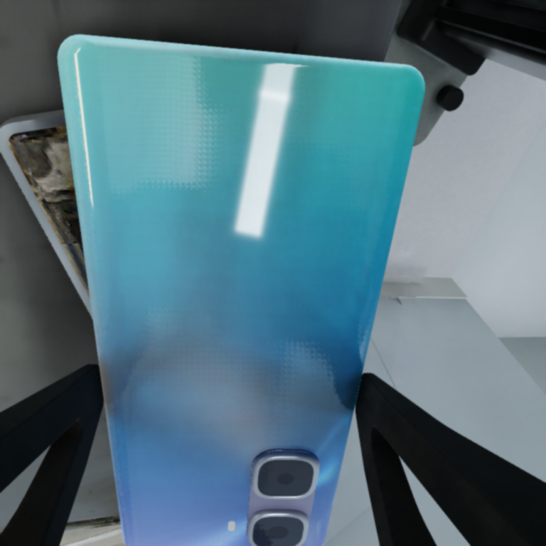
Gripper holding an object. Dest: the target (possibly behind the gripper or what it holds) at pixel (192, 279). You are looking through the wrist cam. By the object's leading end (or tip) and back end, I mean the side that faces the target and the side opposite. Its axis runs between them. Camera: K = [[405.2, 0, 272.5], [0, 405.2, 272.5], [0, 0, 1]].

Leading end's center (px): [233, 376]
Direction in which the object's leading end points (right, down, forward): [-0.04, -0.44, 0.90]
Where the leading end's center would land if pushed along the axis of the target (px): [222, 304]

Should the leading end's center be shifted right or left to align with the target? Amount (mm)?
8.5 mm left

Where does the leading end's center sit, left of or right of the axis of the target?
Right

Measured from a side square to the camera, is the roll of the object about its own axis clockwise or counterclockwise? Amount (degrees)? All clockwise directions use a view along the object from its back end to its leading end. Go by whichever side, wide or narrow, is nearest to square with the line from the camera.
1 degree counterclockwise

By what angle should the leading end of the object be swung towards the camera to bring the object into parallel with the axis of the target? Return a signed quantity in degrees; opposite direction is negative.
13

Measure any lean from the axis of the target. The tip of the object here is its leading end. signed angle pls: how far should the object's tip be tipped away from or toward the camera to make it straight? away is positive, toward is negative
-13°

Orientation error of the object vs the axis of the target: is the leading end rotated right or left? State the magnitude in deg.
9 degrees right

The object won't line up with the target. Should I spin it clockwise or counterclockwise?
Spin it 11° counterclockwise.

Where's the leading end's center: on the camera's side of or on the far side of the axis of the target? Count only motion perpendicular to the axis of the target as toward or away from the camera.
Far side

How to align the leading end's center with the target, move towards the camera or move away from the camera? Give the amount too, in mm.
12.0 mm towards
